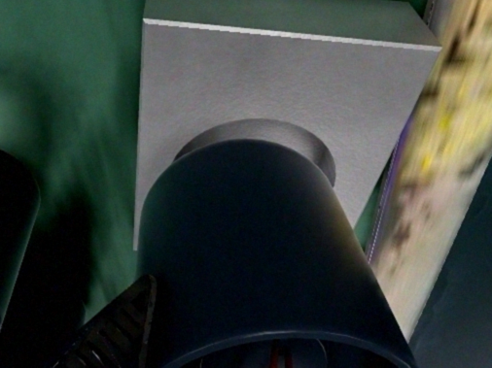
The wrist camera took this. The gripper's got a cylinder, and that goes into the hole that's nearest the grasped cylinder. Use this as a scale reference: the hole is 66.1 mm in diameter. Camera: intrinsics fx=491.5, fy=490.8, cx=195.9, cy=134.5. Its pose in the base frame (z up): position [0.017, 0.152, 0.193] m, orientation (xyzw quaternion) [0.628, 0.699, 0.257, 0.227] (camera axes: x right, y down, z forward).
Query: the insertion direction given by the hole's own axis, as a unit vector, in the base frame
[0.00, 0.00, -1.00]
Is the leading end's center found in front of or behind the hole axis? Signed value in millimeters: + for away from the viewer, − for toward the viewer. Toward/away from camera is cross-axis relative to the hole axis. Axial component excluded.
-17.9
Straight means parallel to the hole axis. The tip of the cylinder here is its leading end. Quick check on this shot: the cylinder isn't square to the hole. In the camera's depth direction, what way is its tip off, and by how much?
Away from the camera, 11°
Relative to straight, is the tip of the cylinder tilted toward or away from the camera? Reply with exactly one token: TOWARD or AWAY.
AWAY
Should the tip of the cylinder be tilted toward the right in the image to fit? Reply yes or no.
yes
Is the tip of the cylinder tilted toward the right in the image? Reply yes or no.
no
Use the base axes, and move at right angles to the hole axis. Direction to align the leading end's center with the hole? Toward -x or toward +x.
+x
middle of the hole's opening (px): (251, 184)
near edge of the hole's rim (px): (244, 119)
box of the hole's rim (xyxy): [168, 118, 335, 236]
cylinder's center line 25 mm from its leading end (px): (247, 276)
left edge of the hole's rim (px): (168, 192)
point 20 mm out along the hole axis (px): (256, 223)
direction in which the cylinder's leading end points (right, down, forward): [-0.03, -0.48, 0.87]
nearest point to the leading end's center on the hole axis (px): (259, 251)
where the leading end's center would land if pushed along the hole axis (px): (232, 152)
